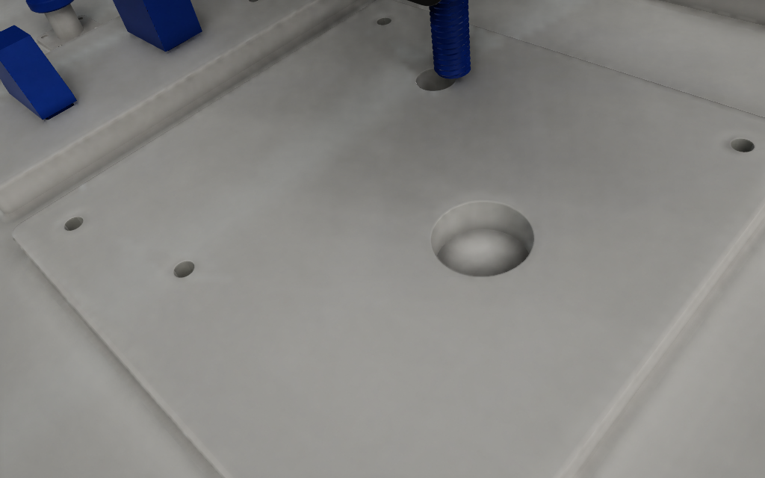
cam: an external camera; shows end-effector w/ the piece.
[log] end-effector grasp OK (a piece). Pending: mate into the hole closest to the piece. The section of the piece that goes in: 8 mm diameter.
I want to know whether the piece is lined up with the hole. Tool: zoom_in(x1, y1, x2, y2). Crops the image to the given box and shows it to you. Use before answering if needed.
zoom_in(400, 0, 550, 150)
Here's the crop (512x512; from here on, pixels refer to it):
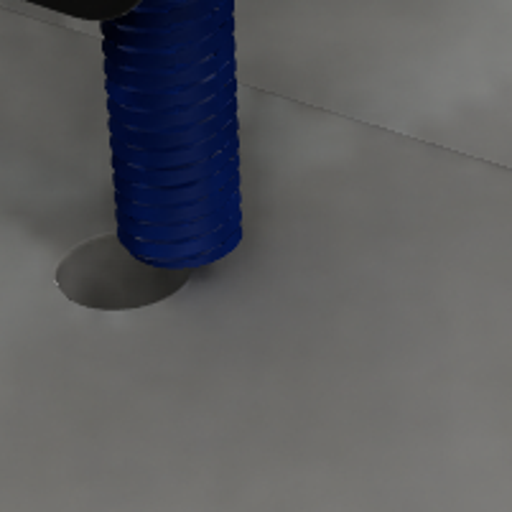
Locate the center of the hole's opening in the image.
(123, 268)
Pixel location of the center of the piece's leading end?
(179, 236)
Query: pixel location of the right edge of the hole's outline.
(191, 261)
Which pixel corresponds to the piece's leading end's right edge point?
(242, 229)
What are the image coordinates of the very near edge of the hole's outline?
(125, 307)
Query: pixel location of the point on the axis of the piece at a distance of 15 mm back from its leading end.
(166, 16)
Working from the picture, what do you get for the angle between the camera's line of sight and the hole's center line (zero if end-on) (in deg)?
57 degrees
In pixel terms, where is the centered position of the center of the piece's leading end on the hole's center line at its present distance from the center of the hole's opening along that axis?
(120, 238)
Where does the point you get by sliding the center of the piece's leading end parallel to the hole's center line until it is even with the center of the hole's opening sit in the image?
(181, 266)
